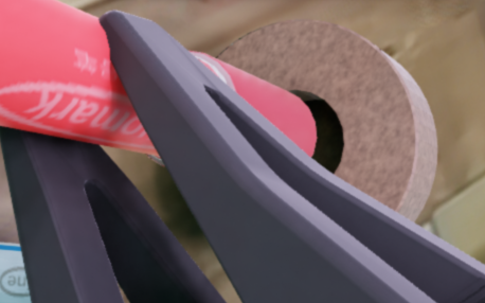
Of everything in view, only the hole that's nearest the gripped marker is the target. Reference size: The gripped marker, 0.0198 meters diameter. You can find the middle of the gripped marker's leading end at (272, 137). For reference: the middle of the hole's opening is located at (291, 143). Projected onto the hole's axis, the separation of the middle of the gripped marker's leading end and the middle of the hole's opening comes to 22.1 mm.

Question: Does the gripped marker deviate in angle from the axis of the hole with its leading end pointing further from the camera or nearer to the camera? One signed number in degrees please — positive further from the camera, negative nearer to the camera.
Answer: +1

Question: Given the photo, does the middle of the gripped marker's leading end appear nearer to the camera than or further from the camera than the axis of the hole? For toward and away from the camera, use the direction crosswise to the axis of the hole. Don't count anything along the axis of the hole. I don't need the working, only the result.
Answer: Nearer

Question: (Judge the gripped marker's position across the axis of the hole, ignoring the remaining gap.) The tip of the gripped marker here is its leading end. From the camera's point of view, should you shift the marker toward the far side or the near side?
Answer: The far side

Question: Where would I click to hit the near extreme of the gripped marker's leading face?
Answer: (316, 150)

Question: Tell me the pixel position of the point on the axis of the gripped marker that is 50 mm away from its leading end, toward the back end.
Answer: (165, 104)

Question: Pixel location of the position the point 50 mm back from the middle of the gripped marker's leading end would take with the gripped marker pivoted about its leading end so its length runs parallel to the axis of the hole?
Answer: (160, 102)

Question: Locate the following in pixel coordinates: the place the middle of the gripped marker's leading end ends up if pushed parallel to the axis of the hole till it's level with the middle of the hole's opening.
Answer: (306, 147)
